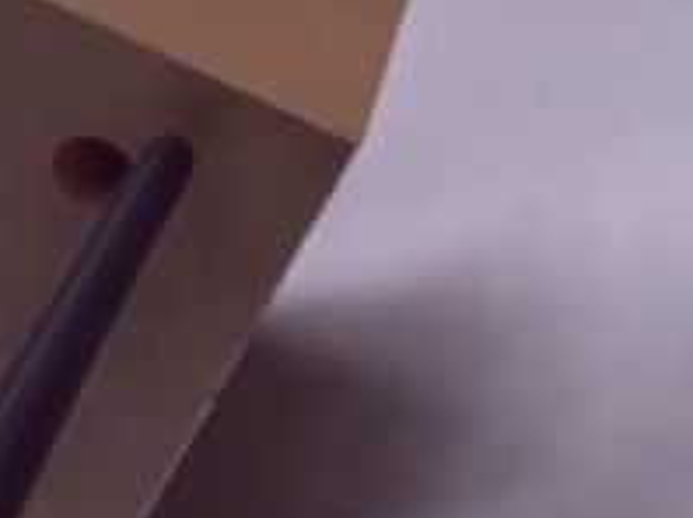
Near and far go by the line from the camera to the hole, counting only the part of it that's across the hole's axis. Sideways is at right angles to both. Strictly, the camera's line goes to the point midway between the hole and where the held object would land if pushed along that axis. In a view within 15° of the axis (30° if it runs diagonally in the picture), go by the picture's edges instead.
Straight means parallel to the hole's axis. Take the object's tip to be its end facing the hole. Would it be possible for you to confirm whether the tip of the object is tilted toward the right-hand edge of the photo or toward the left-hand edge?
It is tilted toward the right-hand edge.
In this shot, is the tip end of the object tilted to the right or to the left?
It's tilted to the right.
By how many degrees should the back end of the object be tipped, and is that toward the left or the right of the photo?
2°, toward the right.
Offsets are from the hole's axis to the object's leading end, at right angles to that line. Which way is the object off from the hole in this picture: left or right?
right
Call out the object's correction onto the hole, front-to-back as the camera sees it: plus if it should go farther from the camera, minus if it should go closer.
+7.2 mm
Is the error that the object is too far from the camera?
No
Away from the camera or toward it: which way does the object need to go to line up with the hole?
away
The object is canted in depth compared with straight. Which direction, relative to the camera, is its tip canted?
Toward the camera
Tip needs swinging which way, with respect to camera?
Away from the camera.
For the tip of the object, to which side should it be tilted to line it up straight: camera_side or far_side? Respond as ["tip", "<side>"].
["tip", "far_side"]
